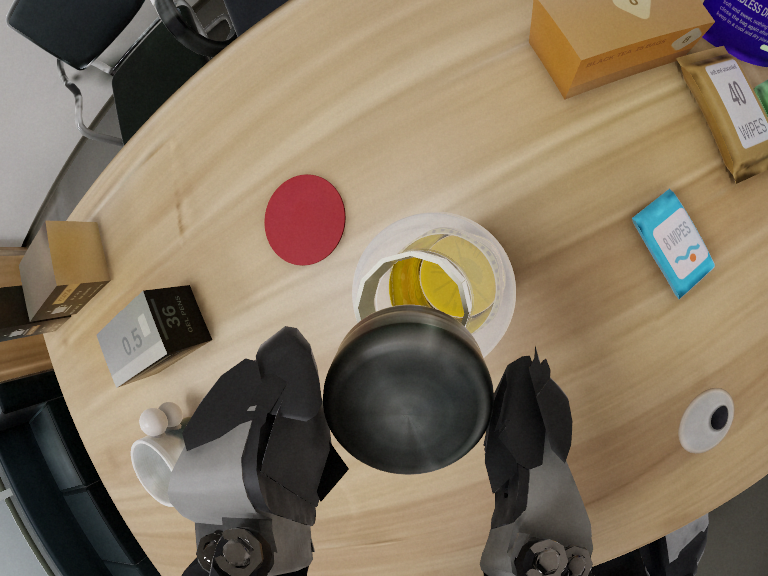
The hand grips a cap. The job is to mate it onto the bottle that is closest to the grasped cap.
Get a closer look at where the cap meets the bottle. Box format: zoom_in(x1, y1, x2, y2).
zoom_in(220, 170, 610, 560)
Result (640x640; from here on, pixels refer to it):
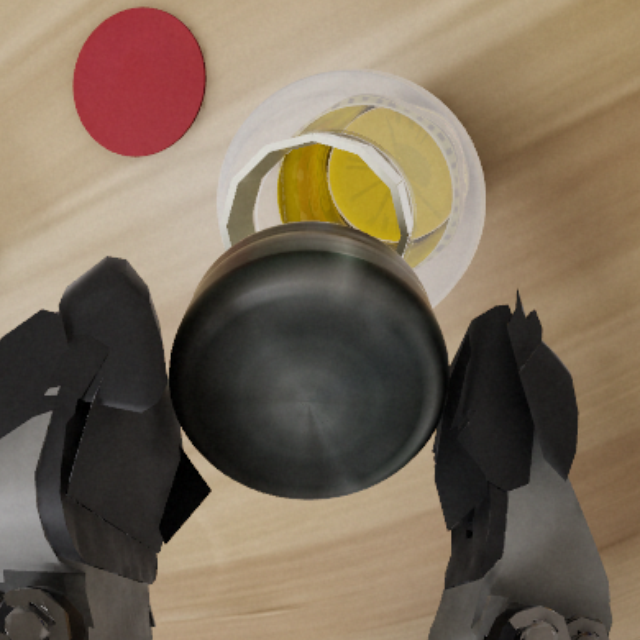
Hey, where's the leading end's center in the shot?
(310, 339)
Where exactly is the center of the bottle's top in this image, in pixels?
(310, 230)
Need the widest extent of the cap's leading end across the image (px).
246
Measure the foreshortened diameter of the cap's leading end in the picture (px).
219
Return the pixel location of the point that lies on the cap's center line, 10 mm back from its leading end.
(309, 368)
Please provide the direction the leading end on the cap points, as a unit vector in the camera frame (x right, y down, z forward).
[0.07, -0.22, 0.97]
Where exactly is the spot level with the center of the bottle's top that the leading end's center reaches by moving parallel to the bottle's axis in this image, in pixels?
(325, 317)
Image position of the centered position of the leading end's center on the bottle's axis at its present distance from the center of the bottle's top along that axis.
(293, 242)
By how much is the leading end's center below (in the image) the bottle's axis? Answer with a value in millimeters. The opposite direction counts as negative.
+16
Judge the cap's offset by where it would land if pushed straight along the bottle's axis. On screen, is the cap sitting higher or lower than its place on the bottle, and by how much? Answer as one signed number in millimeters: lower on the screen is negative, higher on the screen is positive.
-16 mm
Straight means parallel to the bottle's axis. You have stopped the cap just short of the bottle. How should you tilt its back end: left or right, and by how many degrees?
Left, 12°
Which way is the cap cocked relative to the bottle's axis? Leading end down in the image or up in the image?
up
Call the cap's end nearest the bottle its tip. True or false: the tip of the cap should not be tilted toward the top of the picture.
True
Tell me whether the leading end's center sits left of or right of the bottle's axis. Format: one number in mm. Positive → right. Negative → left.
+3
